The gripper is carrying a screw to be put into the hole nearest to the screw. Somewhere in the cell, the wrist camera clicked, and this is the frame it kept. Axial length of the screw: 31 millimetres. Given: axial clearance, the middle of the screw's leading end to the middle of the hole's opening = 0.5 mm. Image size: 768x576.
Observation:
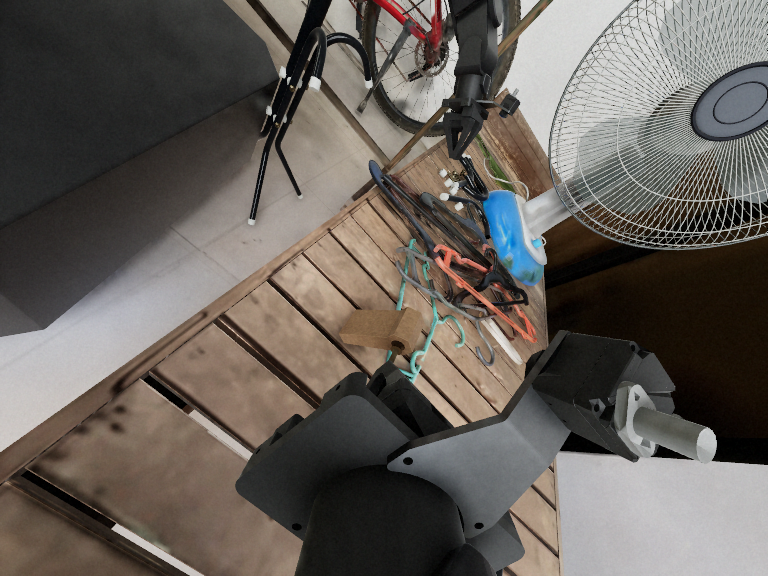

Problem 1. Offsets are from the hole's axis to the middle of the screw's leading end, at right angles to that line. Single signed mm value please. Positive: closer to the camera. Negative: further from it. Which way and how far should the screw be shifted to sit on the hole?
3.1
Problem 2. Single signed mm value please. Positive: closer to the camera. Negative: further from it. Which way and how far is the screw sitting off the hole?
-3.1
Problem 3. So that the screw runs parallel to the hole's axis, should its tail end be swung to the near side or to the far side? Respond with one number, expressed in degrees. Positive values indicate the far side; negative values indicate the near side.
5
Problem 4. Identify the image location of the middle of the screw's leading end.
x=397, y=347
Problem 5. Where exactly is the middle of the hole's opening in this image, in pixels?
x=398, y=345
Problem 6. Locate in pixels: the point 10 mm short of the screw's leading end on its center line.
x=393, y=356
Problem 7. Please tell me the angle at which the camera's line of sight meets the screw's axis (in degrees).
52
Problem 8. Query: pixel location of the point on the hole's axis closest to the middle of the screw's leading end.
x=397, y=345
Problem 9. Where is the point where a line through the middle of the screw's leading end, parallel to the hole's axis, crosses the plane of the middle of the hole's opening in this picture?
x=397, y=347
